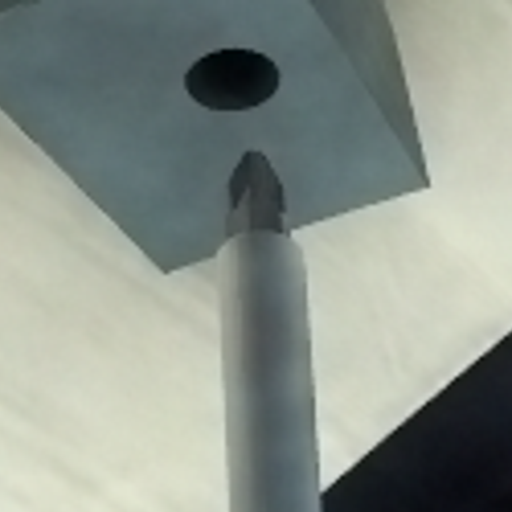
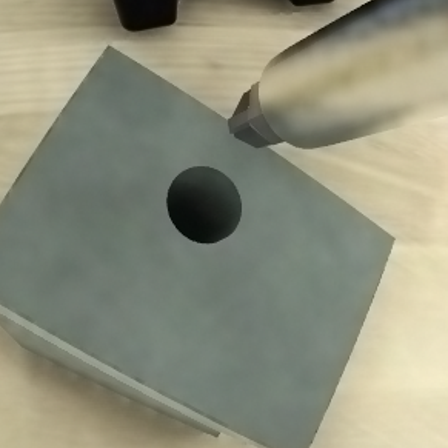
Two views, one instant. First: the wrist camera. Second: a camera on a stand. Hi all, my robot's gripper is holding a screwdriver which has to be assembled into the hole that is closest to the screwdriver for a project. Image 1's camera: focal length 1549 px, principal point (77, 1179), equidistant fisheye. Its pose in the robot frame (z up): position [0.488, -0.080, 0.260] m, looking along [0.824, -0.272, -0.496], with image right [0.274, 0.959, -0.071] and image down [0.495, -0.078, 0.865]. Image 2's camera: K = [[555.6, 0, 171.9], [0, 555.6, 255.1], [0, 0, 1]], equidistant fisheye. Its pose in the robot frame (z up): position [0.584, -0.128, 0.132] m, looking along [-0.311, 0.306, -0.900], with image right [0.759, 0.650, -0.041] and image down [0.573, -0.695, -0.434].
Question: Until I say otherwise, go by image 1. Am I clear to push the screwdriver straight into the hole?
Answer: Not yet. Swing the screwdriver's tail end 4° right and 8° towards the camera, pivoting on its leading end. Shift the screwdriver 0.0010 m left and 0.0055 m away from the camera. Then slide it straight in.
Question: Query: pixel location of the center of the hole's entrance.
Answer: (232, 80)
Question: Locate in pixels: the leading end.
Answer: (253, 154)
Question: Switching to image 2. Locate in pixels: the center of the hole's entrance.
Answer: (205, 204)
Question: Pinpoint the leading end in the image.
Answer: (236, 127)
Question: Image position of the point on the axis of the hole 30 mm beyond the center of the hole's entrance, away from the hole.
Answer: (307, 138)
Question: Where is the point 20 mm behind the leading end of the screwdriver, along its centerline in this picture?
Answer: (336, 85)
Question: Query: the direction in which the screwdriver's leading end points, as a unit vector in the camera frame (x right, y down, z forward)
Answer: [-0.34, -0.01, 0.94]
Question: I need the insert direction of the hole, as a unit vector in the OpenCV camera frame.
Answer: [-0.29, 0.14, 0.95]
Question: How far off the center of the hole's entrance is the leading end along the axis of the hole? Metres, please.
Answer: 0.0190 m
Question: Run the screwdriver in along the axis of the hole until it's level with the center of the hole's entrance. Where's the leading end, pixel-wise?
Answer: (186, 172)
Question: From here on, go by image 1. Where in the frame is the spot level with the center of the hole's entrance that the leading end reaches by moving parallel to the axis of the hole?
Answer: (235, 50)
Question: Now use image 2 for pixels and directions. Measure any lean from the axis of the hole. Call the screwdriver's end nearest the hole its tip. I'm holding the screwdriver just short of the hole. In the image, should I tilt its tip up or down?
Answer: Down
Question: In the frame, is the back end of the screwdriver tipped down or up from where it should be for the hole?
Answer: down
